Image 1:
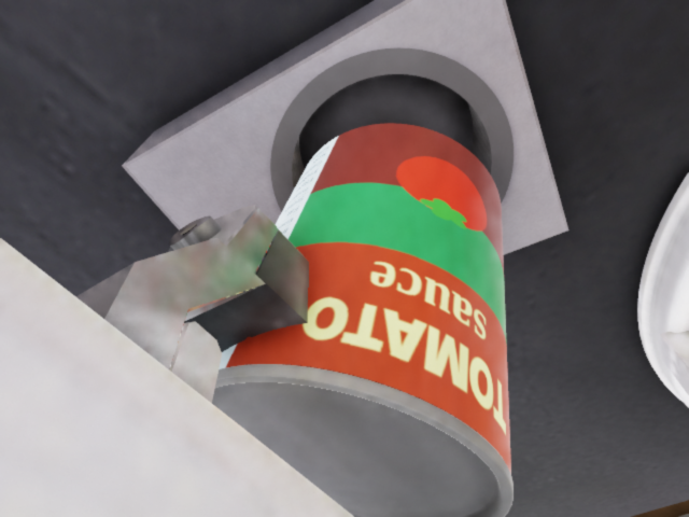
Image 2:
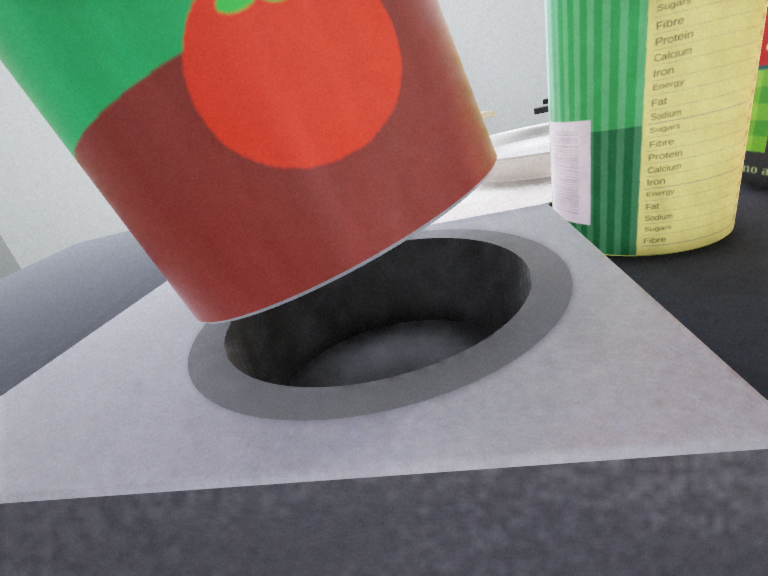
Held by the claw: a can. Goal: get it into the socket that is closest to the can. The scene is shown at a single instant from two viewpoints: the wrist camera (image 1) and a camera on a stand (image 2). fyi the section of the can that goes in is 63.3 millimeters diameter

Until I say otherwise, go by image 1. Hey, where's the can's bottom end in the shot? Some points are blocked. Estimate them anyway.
(395, 216)
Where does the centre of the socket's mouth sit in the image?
(390, 177)
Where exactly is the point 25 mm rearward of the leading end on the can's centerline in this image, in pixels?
(382, 271)
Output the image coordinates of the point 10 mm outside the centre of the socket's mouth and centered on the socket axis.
(392, 191)
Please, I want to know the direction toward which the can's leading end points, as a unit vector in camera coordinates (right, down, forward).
[0.23, -0.67, 0.70]
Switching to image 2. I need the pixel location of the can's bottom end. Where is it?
(343, 228)
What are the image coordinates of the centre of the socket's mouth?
(374, 290)
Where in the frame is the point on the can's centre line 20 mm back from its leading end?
(290, 132)
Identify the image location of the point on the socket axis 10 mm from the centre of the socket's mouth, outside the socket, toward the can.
(363, 249)
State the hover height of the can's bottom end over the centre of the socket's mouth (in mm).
16.6
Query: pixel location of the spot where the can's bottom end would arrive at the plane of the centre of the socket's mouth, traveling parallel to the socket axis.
(362, 301)
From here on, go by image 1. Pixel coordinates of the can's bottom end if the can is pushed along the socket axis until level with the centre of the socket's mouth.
(391, 191)
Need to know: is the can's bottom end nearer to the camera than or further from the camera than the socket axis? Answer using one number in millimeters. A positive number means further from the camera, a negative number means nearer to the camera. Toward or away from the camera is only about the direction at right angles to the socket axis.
5.1
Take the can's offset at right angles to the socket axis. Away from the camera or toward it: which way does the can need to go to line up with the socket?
toward
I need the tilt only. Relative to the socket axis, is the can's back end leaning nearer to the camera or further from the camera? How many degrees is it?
4 deg further
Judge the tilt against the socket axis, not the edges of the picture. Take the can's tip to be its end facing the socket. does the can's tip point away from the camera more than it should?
no
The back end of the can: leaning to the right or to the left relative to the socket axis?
left
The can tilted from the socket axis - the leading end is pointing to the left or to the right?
right
